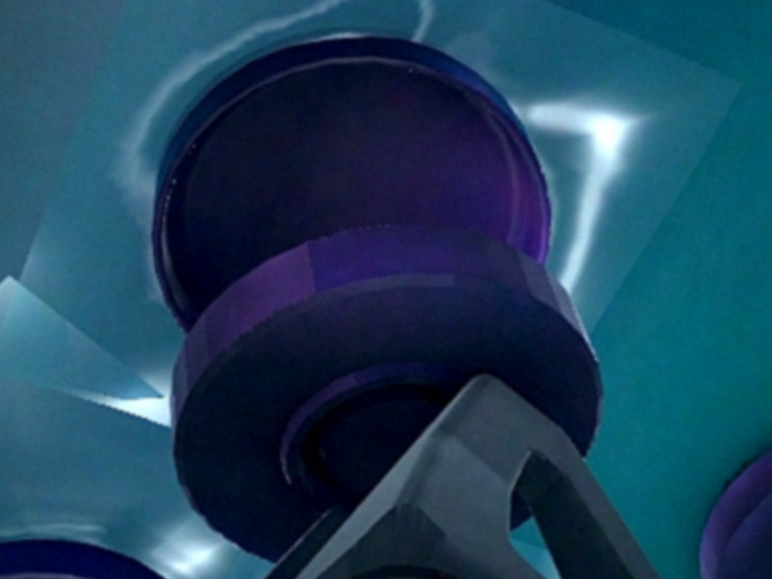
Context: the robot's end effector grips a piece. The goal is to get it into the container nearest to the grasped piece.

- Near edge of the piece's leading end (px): (351, 221)
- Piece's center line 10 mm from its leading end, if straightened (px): (386, 421)
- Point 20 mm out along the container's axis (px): (366, 312)
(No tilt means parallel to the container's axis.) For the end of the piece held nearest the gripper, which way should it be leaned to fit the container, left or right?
left
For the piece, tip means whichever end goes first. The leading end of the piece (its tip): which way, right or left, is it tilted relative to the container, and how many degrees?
Left, 1.8°
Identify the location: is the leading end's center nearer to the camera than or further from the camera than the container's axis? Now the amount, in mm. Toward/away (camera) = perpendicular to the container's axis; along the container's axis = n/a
0 mm
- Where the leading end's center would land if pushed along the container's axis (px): (354, 242)
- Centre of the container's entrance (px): (354, 243)
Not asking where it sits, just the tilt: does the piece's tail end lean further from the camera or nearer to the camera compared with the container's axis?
Further
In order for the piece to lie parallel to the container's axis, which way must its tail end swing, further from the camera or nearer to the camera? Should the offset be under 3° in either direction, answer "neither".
Nearer
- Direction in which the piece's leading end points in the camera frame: [-0.15, -0.64, 0.76]
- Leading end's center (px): (378, 375)
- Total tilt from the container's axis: 11.1°
